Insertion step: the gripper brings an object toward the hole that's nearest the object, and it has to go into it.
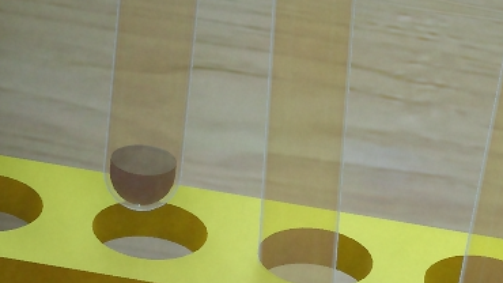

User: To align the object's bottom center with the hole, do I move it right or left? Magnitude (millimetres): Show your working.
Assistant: Bottom at (139, 206), hole at (149, 229)
Gap along the axis ≈ 3.8 mm
Pushed straight in, it lands at (137, 223)
Its miss has a component of 12.7 px left
Scale that way ≈ 5.21 px/mm
Offset = 12.7 / 5.21 = 2.4 mm
=> Right, 2.4 mm

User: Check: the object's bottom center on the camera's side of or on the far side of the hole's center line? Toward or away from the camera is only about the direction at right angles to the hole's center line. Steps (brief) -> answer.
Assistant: Bottom at (139, 206), hole at (149, 229)
Gap along the axis ≈ 3.8 mm
Pushed straight in, it lands at (137, 223)
Its miss has a component of 5.6 px away from the camera
Scale that way ≈ 2.62 px/mm
Offset = 5.6 / 2.62 = 2.1 mm
=> Far side

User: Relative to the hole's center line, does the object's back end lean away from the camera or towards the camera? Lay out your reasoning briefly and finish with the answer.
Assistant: Bottom at (139, 206)
30 mm back along its center line: (152, 65)
If it were straight, that would be at (153, 68)
The difference has a component of 2.7 px away from the camera
At about 2.47 px/mm, that's 2.7 / 2.47 = 1.1 mm
Its back end leans asin(1.1 / 30) = 2° that way, so its bottom points towards the camera
=> Away
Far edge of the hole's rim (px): (152, 201)
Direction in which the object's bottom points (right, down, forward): [-0.11, 0.89, 0.45]
